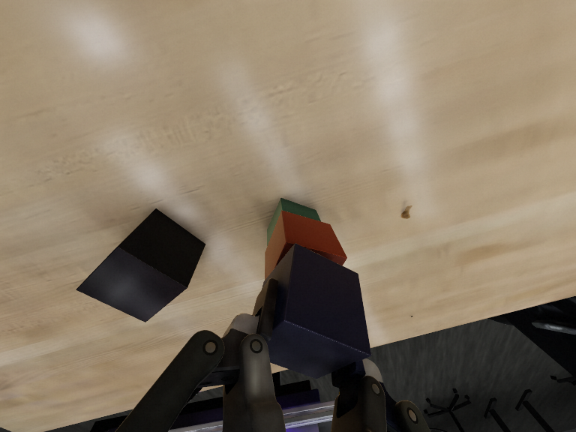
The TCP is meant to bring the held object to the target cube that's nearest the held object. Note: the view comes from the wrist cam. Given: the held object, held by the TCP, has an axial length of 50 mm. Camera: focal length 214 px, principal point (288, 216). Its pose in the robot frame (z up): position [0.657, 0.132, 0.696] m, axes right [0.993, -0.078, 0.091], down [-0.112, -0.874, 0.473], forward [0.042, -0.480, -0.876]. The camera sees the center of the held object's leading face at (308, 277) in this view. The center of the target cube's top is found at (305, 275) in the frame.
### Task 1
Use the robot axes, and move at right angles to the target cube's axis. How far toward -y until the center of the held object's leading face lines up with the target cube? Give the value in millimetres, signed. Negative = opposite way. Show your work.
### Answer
Move to the right ≈ -1.9 mm, along [0.99, 0.13, 0.00]
Move away from the viewer ≈ 6.6 mm, along [0.13, -0.99, 0.00]
y: -1.9 × 0.13 + 6.6 × -0.99 = -6.8 mm
=> 6.8
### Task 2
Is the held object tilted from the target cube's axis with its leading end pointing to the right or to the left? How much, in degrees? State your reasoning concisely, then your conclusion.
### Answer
Leading end at (308, 277)
50 mm back along its center line: (302, 354)
If it were straight, that would be at (324, 348)
The difference has a component of 23.5 px to the left
At about 1.91 px/mm, that's 23.5 / 1.91 = 12.3 mm
Its back end leans asin(12.3 / 50) = 14° that way, so its leading end points to the right
=> Right, 14°
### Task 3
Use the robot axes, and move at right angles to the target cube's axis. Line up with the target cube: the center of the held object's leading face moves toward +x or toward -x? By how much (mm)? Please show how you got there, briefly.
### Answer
Move to the right ≈ -1.9 mm, along [0.99, 0.13, 0.00]
Move away from the viewer ≈ 6.6 mm, along [0.13, -0.99, 0.00]
x: -1.9 × 0.99 + 6.6 × 0.13 = -1.0 mm
=> -x, 1.0 mm
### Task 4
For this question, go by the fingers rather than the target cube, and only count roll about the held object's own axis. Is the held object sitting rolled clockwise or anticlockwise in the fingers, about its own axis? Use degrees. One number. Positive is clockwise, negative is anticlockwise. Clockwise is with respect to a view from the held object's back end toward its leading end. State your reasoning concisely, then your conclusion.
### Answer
Across its leading end, its midline runs from (277, 263) to (336, 290)
Square in the fingers, that would run from (277, 264) to (337, 290)
So it's rolled about 2° clockwise
=> 2
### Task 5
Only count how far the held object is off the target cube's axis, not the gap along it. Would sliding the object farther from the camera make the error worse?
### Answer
No
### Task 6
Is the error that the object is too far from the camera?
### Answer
No
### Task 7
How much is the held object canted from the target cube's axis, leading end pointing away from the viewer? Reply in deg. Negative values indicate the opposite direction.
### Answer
-6
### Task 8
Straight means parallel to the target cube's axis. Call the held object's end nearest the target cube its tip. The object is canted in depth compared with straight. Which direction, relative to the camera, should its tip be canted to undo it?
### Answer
Away from the camera
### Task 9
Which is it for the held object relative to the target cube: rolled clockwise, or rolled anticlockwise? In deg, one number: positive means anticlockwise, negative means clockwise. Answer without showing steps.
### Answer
-8
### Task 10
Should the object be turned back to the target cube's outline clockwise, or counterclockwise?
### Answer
counterclockwise
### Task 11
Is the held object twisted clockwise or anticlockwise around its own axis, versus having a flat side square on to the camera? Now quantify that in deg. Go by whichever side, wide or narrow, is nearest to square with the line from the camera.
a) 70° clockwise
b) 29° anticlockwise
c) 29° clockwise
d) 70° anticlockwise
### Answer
c
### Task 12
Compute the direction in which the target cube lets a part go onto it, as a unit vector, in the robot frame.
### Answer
[0.00, 0.00, -1.00]
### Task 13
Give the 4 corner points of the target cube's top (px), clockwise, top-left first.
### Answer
(285, 241), (348, 257), (320, 302), (263, 292)
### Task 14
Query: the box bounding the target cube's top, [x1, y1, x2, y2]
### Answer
[263, 241, 348, 302]
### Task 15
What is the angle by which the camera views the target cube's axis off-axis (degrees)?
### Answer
45°
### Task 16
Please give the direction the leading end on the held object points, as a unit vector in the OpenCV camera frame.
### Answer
[0.13, -0.59, 0.79]
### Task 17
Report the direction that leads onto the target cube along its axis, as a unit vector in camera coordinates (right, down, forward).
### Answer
[-0.09, -0.47, 0.88]
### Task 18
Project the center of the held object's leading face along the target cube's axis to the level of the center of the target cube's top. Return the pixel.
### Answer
(305, 268)
